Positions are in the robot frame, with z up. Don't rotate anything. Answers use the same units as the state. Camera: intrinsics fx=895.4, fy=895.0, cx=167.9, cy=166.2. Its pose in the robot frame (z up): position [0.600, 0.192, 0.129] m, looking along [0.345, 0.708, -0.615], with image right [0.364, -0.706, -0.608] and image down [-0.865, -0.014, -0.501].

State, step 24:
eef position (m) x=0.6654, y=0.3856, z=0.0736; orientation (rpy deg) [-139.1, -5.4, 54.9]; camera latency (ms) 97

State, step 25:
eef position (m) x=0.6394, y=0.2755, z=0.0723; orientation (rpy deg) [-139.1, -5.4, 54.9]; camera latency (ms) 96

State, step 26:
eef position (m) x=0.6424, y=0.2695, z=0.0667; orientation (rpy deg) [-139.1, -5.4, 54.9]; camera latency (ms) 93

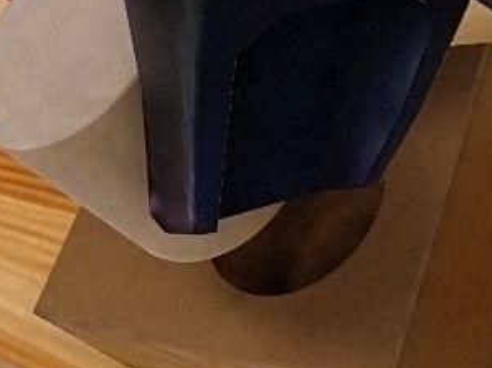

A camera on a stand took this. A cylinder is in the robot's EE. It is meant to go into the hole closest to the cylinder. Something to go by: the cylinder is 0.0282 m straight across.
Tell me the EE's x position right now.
0.6424 m
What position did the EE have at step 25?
x=0.6394, y=0.2755, z=0.0723
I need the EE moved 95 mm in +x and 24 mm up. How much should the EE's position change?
x=0.0950, y=0.0000, z=0.0240
